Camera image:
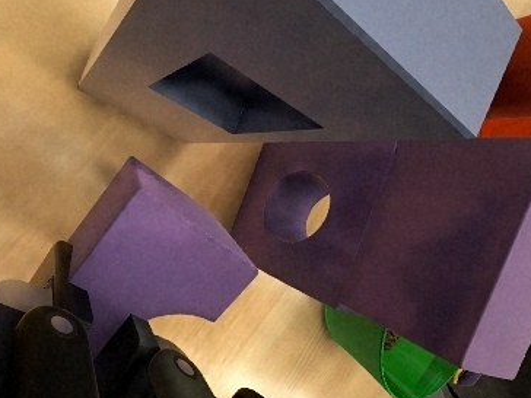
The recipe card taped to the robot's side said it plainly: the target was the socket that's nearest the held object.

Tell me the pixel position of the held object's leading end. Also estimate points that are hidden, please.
(186, 203)
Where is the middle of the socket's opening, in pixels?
(224, 105)
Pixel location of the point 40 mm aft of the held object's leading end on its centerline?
(107, 301)
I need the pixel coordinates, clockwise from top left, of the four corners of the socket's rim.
(146, 86), (210, 51), (325, 128), (232, 134)
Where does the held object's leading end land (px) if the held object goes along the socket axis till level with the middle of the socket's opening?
(227, 102)
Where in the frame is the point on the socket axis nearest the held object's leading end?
(185, 202)
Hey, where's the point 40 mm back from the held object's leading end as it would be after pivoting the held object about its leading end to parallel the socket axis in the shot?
(135, 329)
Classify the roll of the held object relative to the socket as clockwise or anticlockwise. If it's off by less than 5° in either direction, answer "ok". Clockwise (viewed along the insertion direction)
anticlockwise
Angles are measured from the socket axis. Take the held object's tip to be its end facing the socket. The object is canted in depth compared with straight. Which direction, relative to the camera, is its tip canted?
Toward the camera
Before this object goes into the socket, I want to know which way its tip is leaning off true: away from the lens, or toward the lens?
Toward the lens
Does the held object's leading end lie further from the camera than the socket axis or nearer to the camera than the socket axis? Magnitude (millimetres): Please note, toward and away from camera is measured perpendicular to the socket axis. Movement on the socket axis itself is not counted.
nearer, 3.0 mm
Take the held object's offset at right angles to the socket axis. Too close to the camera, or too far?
Too close.
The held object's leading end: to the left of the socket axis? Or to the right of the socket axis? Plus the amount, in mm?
right, 0.5 mm
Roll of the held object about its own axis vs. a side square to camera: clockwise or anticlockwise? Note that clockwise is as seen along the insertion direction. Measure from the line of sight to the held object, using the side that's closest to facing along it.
clockwise
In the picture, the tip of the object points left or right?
right
